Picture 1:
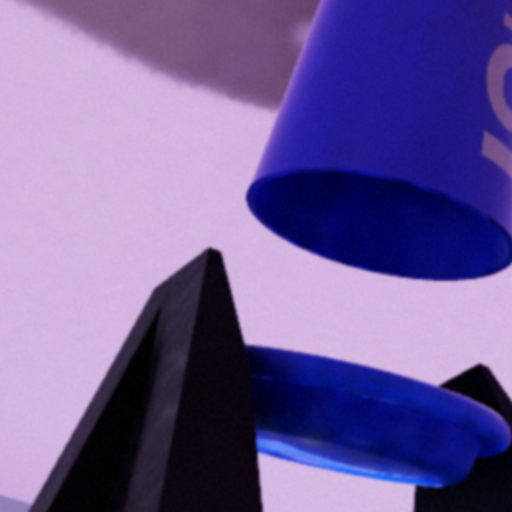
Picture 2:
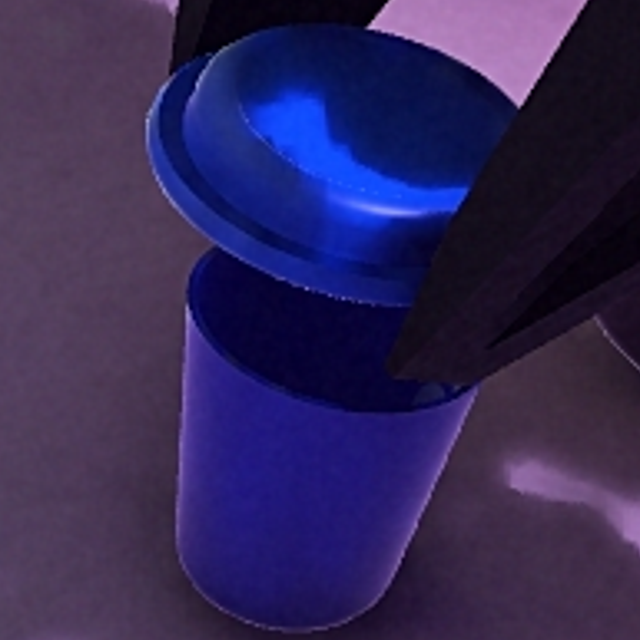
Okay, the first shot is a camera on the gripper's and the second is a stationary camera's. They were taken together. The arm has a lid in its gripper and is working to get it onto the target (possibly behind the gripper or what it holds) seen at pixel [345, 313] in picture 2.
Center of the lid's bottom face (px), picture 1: (339, 389)
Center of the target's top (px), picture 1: (380, 229)
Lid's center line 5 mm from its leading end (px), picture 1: (328, 435)
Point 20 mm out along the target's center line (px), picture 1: (340, 403)
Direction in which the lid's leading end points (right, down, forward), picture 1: [0.21, -0.92, 0.35]
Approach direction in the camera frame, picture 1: [0.21, -0.89, 0.41]
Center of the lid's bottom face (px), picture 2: (364, 176)
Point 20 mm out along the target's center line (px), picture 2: (387, 143)
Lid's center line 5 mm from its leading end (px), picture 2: (374, 131)
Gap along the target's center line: 17.8 mm
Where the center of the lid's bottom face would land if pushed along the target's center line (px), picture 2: (328, 328)
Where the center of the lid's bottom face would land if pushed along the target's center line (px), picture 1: (373, 238)
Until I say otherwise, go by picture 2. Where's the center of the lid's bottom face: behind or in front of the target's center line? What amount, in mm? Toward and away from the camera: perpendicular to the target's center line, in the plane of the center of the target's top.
3.2 mm in front
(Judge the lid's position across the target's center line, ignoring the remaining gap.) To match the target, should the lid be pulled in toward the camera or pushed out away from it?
Pushed out
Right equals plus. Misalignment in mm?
-1.3 mm
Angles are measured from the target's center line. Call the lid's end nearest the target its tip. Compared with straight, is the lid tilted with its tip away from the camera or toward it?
It's tilted with its tip away from the camera.
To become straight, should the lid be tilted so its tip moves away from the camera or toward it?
It should be tilted so its tip moves toward the camera.
